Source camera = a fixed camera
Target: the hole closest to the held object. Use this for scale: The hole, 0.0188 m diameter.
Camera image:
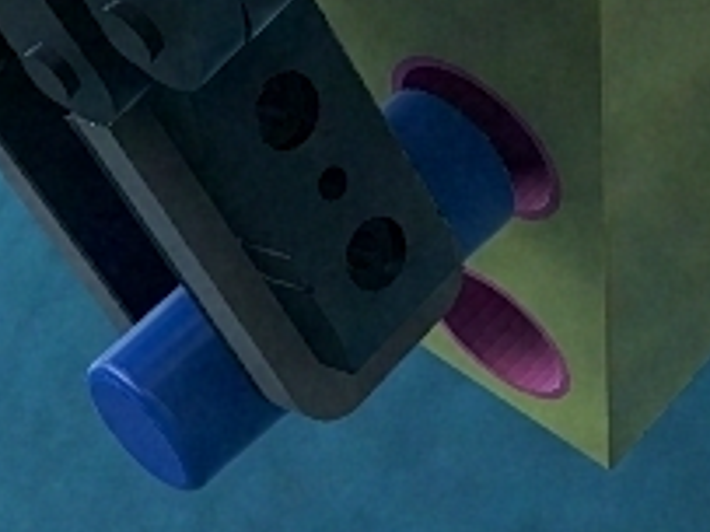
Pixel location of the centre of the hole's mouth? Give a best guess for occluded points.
(474, 139)

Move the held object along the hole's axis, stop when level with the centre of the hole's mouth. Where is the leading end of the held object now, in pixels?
(472, 136)

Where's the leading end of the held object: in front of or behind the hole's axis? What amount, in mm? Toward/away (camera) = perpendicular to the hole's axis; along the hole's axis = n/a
0.2 mm in front

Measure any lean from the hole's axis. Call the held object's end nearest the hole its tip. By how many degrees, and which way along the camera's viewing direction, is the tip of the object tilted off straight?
3° away from the camera

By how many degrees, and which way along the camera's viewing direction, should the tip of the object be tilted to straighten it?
3° toward the camera

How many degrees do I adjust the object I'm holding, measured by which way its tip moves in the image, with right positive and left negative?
-4°

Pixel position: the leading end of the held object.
(451, 158)

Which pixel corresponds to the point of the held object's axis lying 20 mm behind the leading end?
(310, 282)
